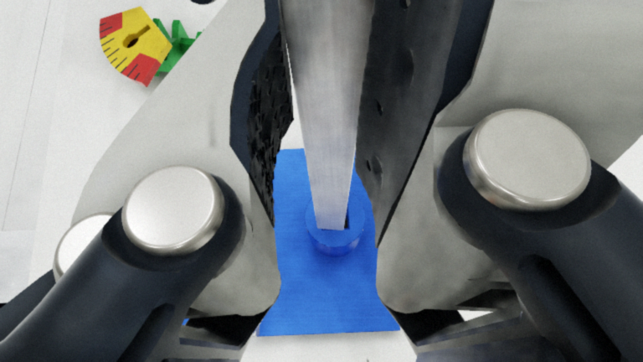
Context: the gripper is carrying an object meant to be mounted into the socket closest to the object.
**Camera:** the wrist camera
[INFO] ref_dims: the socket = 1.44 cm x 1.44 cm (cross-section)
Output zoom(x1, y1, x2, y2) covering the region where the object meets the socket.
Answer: zoom(280, 180, 380, 280)
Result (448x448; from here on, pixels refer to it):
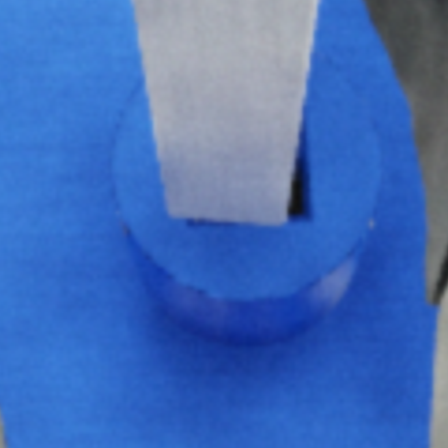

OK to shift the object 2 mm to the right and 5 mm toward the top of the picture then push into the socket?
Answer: Not yet. Turn the object 7° anticlockwise, as seen from its tail end. Then make that move, and slide it straight in.
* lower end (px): (230, 164)
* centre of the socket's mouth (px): (246, 162)
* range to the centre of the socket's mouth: 20.8 cm

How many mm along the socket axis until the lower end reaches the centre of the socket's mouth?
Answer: Unclear from nearly end-on: roughly 10 to 32 mm. A look from the side would help.
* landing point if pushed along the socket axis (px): (231, 200)
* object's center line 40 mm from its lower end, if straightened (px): (229, 57)
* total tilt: 0°
